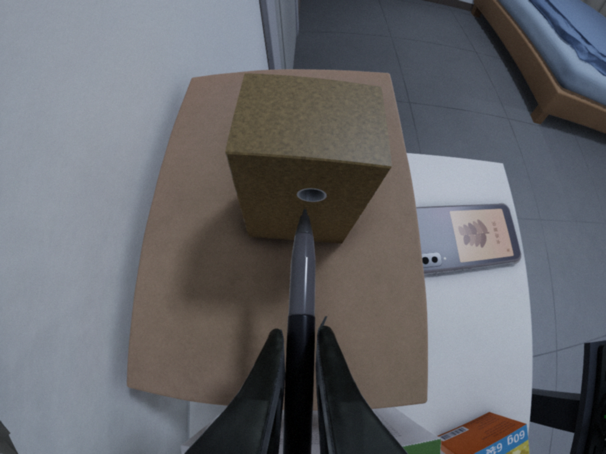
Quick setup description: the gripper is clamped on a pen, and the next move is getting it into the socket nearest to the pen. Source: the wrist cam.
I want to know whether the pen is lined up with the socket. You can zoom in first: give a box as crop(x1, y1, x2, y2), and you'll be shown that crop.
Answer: crop(250, 180, 370, 300)
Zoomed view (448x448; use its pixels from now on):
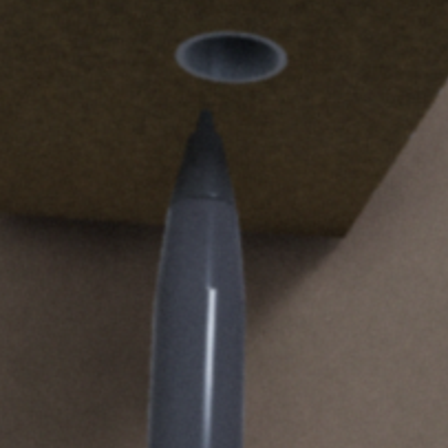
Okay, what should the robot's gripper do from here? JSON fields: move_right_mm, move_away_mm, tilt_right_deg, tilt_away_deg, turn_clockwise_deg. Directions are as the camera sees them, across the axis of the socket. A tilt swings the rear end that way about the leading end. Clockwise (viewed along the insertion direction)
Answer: {"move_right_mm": 2.5, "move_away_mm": -4.0, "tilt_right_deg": -1, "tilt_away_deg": 4, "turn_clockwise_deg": 0}
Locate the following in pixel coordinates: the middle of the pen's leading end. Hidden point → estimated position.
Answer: [205, 108]
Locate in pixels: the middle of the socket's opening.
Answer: [231, 58]
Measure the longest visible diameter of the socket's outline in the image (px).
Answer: 96
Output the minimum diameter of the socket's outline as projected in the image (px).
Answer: 44
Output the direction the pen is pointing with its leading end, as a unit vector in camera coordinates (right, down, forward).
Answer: [0.03, -0.91, 0.42]
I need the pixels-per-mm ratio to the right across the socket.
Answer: 9.4
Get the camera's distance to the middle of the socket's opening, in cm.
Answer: 11.9 cm
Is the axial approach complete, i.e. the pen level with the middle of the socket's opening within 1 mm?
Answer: No
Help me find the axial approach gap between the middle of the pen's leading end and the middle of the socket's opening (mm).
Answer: 4.3
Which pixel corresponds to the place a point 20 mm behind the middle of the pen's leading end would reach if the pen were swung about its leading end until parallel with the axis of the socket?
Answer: [196, 287]
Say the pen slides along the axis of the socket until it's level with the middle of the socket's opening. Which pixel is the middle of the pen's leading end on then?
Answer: [207, 73]
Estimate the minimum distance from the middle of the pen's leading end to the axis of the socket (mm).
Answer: 4.7
